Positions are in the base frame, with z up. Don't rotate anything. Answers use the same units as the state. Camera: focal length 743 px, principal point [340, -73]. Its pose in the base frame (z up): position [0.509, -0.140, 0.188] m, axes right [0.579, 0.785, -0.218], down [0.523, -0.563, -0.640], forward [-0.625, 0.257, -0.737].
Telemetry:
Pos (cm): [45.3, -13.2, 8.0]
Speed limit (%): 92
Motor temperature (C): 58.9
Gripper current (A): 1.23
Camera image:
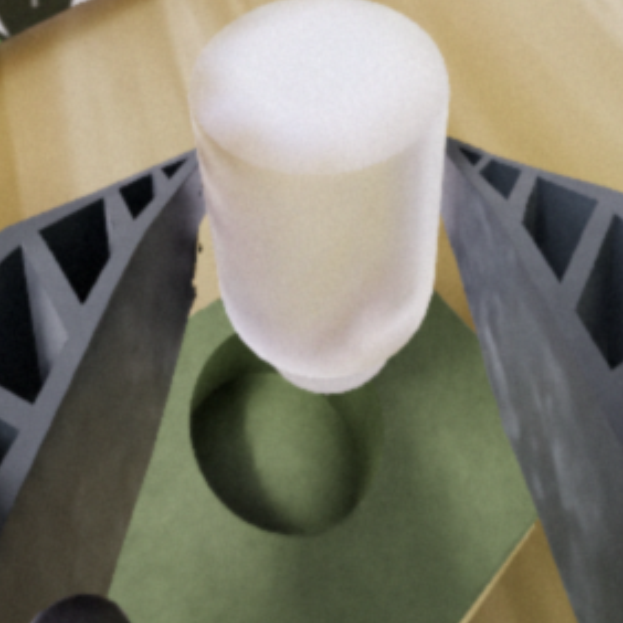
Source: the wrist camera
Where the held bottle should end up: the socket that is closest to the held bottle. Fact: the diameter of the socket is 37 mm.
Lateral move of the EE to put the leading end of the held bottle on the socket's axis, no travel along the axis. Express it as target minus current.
[-0.1, 0.1, 0.0]
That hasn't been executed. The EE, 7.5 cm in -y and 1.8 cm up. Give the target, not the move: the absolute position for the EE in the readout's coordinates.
[45.3, -20.7, 9.8]
